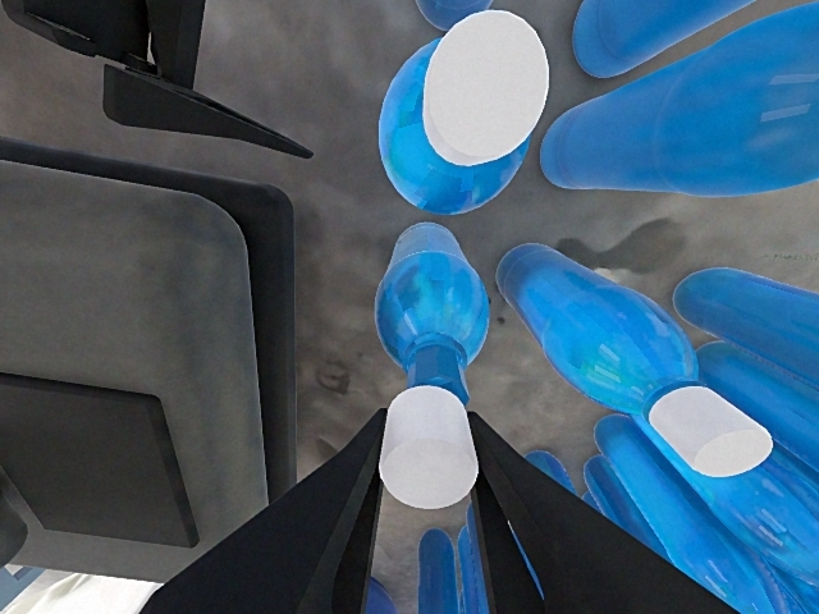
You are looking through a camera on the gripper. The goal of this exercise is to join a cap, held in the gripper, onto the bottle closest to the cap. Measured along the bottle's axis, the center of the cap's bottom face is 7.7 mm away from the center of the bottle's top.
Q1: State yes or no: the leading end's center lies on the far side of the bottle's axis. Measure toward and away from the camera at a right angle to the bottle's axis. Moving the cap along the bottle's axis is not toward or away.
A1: Yes
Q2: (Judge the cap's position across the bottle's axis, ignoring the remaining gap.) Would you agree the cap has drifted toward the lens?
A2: No
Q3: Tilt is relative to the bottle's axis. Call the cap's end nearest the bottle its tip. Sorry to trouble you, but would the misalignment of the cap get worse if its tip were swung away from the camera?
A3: Yes
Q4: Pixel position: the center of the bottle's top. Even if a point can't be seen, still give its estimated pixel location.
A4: [437, 399]
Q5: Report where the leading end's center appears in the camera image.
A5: [426, 419]
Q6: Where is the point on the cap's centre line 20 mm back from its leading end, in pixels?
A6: [428, 464]
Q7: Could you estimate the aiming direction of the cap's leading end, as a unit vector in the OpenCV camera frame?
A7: [0.04, -0.32, 0.95]
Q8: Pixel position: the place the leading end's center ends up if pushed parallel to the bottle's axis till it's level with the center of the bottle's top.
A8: [426, 405]
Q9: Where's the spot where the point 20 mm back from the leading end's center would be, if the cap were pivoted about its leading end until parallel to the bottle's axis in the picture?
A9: [427, 468]
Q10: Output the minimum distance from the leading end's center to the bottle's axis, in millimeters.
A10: 5.7 mm
